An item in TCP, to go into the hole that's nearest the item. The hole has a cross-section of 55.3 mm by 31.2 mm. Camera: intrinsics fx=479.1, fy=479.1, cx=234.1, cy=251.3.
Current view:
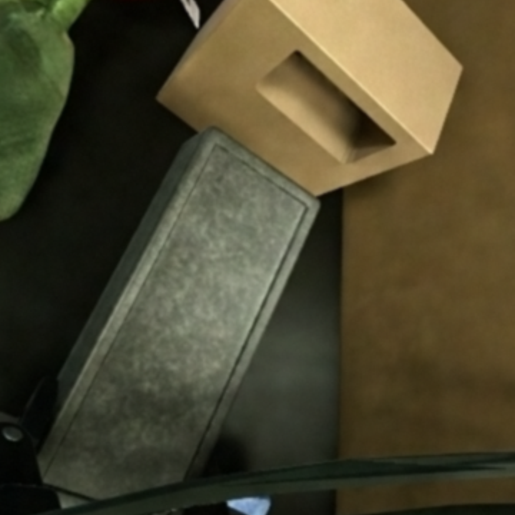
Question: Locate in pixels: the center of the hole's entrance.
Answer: (323, 114)
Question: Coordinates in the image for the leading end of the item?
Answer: (252, 170)
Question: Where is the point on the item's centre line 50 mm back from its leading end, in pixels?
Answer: (196, 285)
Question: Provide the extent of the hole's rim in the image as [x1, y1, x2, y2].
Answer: [252, 48, 398, 165]
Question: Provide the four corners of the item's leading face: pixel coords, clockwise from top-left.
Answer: (184, 141), (212, 121), (323, 200), (284, 207)
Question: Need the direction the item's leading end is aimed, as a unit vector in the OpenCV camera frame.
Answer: [0.42, -0.88, 0.23]
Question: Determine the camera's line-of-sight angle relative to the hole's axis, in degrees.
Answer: 50 degrees
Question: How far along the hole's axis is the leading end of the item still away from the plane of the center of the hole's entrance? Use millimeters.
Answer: 35.1 mm
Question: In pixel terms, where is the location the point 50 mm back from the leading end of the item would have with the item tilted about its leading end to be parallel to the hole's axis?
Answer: (195, 281)
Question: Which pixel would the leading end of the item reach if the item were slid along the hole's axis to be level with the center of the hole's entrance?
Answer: (286, 104)
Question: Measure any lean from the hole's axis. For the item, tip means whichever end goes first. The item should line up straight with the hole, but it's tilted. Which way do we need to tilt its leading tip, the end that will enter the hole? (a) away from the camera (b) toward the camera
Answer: a
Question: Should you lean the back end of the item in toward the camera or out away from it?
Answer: toward
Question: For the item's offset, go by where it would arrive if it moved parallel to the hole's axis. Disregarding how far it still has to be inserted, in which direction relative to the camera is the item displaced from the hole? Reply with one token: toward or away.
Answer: away
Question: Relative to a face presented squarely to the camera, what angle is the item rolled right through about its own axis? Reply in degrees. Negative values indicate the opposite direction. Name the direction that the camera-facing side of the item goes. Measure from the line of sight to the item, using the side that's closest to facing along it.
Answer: 20
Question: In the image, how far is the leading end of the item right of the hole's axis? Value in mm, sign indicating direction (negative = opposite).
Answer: -15.5
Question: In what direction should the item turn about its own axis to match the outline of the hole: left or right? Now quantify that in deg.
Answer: 0 degrees
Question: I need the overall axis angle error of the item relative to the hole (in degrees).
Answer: 8 degrees
